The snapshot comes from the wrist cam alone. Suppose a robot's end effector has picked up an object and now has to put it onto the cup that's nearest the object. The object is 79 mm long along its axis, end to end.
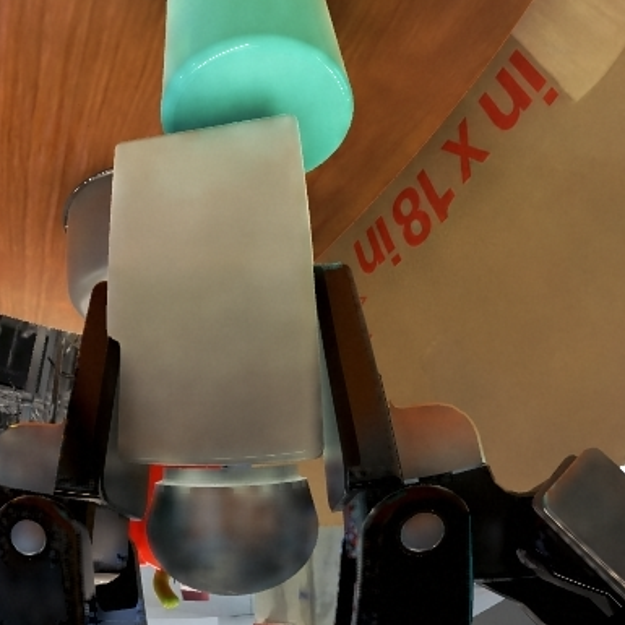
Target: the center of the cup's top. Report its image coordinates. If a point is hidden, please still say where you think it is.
(259, 125)
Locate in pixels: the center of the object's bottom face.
(221, 181)
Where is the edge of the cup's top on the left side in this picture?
(162, 130)
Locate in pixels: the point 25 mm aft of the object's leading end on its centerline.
(224, 289)
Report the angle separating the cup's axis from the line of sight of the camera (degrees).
42°
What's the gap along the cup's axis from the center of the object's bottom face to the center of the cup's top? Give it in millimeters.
2 mm
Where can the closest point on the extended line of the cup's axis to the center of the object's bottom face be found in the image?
(260, 133)
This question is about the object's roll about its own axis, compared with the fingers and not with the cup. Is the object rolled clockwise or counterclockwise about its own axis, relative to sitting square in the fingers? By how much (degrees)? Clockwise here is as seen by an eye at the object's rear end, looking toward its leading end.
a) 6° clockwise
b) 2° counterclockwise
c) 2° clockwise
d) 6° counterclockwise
d
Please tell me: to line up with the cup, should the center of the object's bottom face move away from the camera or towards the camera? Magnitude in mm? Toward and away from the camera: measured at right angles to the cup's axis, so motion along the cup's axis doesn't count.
towards, 13 mm
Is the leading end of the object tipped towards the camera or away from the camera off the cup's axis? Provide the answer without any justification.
towards
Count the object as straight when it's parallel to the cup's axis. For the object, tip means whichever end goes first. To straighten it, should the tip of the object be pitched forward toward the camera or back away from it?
The tip should be pitched back away from the camera.
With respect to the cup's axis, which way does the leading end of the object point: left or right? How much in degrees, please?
left, 1°
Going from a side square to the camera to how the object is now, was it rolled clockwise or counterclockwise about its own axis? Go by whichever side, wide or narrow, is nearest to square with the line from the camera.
counterclockwise
